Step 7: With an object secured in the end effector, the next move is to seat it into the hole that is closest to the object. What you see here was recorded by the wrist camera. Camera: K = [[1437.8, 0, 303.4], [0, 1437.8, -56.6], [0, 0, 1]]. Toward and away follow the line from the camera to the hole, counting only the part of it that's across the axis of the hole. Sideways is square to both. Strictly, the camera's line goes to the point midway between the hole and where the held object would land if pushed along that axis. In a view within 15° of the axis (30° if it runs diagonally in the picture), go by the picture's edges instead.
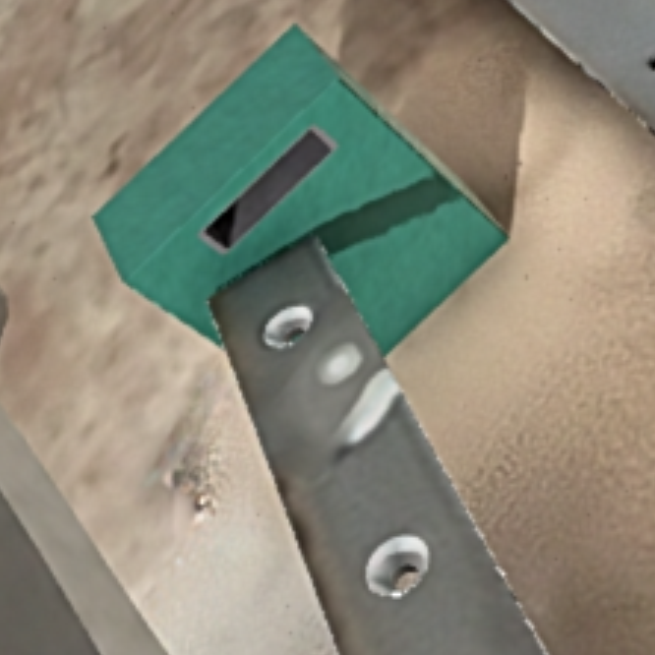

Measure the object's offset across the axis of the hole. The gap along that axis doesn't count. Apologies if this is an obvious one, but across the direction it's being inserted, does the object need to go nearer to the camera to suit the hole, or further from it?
nearer
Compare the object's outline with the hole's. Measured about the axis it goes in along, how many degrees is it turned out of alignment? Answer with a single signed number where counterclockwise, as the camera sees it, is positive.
-15 degrees
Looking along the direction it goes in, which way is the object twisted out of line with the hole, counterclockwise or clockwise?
It's twisted 15° clockwise out of line.
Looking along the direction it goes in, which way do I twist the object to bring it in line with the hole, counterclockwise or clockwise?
Twist it 15° counterclockwise.
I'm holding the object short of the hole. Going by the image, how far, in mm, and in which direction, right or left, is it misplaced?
8.7 mm, left
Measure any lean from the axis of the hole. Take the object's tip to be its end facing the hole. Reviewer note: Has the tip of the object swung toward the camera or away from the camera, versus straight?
The tip has swung 13° away from the camera.
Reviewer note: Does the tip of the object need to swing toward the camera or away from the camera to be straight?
The tip needs to swing 13° toward the camera.
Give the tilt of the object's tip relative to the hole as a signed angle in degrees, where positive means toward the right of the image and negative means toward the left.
+3°
